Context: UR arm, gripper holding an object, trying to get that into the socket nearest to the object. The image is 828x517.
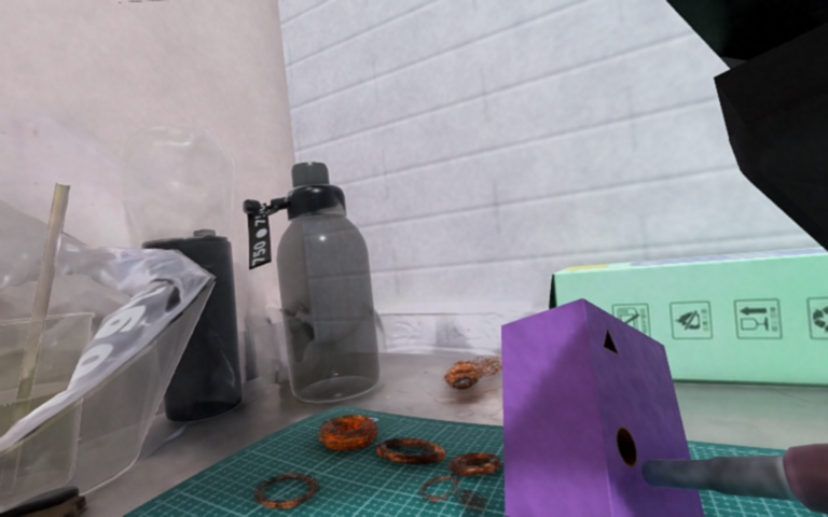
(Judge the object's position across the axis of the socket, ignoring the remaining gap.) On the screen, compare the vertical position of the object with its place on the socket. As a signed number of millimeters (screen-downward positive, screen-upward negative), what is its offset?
+6 mm
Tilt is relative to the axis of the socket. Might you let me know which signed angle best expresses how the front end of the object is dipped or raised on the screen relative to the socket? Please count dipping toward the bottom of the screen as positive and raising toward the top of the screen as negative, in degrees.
-3°
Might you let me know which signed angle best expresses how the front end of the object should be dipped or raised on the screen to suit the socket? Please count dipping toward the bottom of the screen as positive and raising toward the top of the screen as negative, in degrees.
+3°
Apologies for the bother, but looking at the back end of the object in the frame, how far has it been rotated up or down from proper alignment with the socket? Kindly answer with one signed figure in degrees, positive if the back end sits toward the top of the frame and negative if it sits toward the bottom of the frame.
-3°
